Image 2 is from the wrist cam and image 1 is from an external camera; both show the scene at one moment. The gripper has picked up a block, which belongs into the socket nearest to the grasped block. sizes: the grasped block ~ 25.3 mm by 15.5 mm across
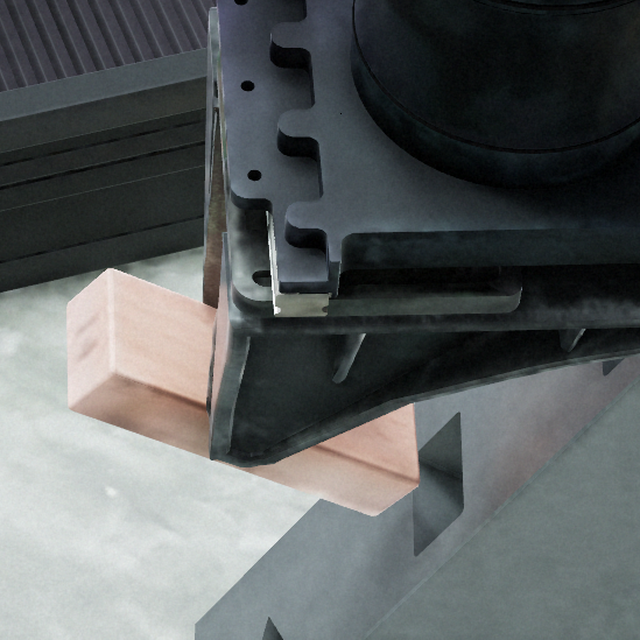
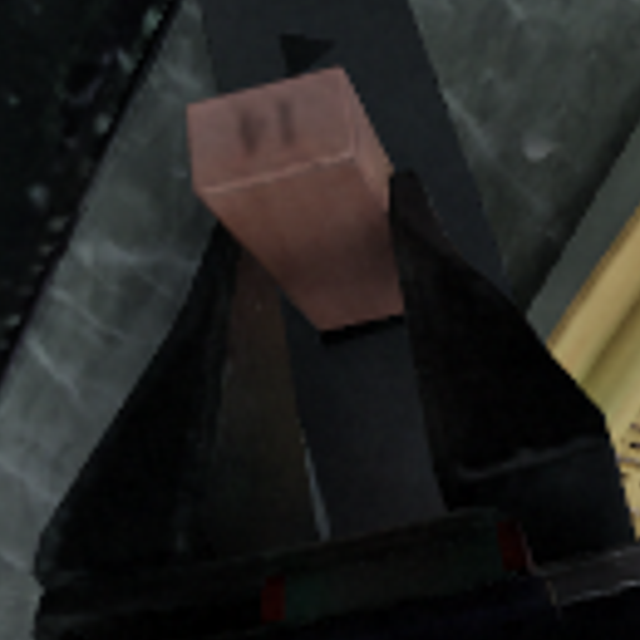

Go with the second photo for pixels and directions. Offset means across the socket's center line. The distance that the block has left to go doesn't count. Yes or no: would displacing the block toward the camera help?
No
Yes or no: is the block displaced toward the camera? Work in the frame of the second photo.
Yes
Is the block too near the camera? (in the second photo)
Yes
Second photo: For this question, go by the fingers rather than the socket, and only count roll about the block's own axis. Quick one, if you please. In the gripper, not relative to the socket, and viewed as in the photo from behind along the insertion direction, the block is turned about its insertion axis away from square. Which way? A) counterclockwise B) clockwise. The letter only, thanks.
B
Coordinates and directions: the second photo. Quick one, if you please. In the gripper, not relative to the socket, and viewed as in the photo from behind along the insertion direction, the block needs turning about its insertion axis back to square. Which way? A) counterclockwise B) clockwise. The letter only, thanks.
A
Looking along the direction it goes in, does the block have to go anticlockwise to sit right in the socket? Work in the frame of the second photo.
Yes
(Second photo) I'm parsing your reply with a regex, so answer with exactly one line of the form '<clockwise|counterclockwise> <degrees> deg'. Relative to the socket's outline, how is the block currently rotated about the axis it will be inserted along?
clockwise 6 deg
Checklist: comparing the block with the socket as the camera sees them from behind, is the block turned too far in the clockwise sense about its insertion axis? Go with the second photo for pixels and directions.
Yes
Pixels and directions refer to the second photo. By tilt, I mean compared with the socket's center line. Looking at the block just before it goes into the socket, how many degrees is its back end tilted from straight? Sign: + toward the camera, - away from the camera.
+4°
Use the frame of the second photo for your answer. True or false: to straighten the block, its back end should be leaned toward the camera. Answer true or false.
false
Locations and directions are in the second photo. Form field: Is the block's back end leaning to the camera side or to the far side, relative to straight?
The back end leans 4° to the camera side.
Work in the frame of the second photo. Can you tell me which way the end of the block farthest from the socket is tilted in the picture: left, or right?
Left
